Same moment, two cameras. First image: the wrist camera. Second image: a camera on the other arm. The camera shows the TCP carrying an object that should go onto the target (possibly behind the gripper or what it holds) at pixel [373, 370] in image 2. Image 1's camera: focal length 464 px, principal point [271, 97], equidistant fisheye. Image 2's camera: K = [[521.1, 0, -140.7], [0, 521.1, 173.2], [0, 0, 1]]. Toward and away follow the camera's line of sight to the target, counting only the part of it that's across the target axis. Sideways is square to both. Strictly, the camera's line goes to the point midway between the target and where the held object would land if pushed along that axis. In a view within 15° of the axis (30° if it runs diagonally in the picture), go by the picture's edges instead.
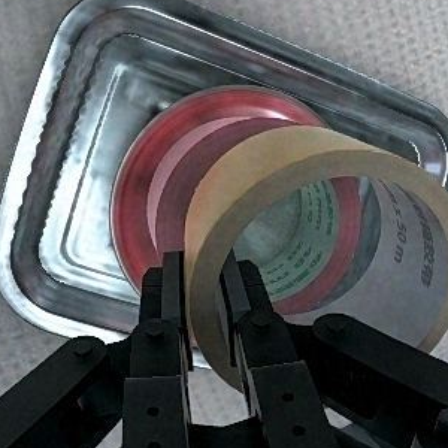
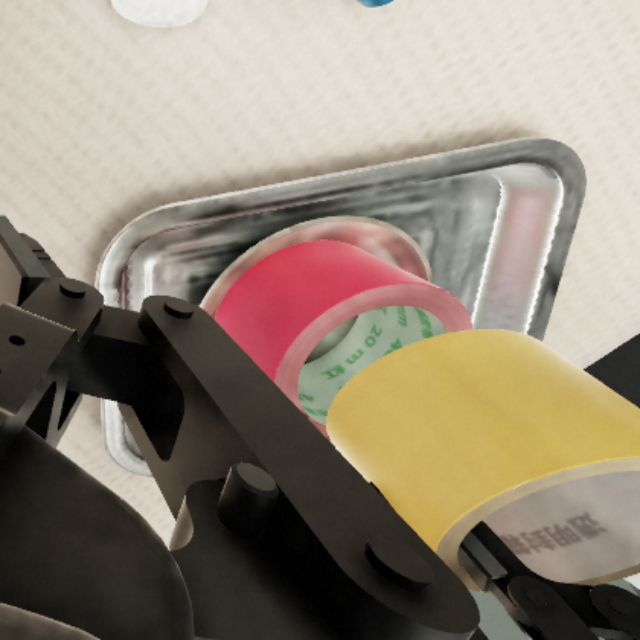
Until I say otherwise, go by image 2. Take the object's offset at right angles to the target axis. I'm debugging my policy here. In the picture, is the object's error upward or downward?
Upward
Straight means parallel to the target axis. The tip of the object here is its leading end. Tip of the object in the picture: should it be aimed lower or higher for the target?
lower
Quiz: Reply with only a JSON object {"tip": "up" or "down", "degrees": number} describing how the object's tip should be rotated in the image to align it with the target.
{"tip": "down", "degrees": 10}
